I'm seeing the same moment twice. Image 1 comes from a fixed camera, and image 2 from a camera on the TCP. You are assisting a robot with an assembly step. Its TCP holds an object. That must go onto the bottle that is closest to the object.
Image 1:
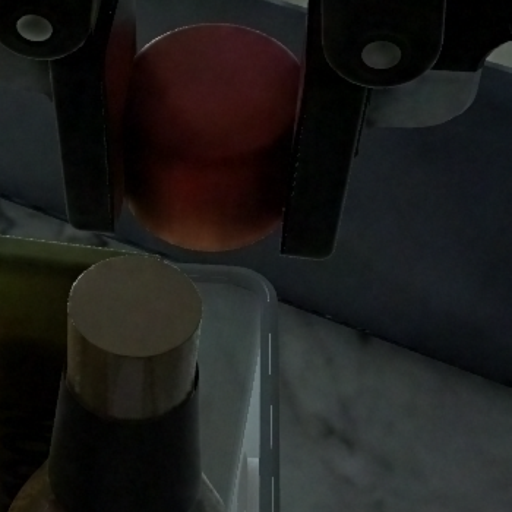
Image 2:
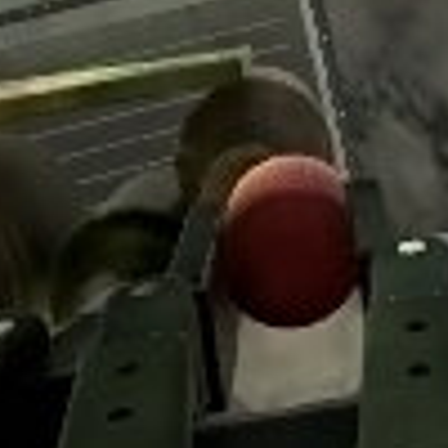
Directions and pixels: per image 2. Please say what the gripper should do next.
Swing the object's back end 9 deg toward the top of the picture, pivoting on its leading end. Move the object 9.3 mm left and 2.5 mm toward the bottom of the picture. Then slide it straight on.
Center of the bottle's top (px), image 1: (135, 303)
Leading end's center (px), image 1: (209, 179)
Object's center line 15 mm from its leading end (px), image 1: (215, 111)
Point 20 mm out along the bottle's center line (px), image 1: (139, 216)
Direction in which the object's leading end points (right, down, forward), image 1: [0.11, 0.57, 0.82]
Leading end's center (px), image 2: (291, 219)
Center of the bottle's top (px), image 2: (247, 206)
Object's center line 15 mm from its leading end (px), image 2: (292, 250)
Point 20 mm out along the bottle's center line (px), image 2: (243, 225)
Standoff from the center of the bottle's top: 28.2 mm
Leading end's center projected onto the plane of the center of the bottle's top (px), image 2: (289, 193)
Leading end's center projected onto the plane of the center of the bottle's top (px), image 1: (196, 306)
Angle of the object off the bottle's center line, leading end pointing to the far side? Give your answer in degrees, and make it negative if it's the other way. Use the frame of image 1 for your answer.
9
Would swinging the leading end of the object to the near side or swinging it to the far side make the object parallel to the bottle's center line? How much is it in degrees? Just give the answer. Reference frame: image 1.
Near side, 9 deg
